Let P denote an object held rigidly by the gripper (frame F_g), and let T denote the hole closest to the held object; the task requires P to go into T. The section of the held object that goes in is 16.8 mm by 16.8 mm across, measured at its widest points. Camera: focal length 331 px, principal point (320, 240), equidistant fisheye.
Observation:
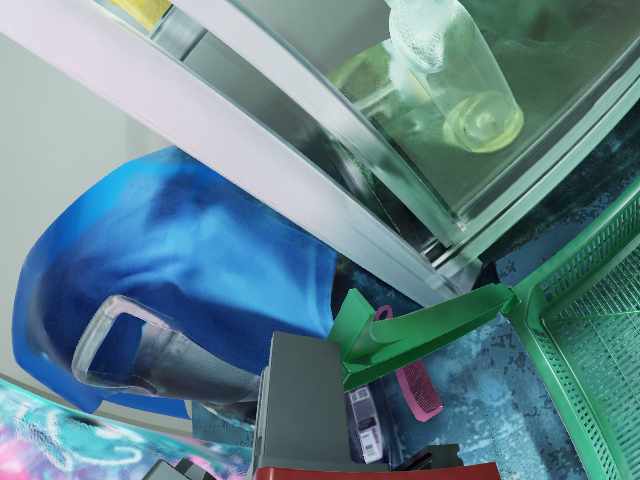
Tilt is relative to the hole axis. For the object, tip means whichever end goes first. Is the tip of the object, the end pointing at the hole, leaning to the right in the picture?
Yes
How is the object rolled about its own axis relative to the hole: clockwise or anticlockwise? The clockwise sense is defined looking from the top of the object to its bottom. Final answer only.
Anticlockwise
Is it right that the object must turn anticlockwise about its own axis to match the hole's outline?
No
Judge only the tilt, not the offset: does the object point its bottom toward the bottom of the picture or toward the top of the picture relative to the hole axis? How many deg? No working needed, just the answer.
Up, 23 degrees
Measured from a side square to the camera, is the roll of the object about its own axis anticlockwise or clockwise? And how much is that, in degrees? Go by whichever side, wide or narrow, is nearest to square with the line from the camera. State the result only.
Anticlockwise, 25 degrees
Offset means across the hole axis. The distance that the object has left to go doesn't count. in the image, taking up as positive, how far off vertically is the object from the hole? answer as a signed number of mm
-1.6 mm
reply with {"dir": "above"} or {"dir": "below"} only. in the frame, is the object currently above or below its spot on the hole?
{"dir": "below"}
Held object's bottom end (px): (502, 295)
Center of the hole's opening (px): (506, 300)
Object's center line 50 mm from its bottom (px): (475, 308)
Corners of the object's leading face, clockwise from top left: (501, 281), (515, 294), (504, 309), (490, 296)
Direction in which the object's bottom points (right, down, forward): [0.82, -0.07, 0.56]
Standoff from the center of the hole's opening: 18.5 mm
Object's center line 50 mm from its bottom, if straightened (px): (486, 274)
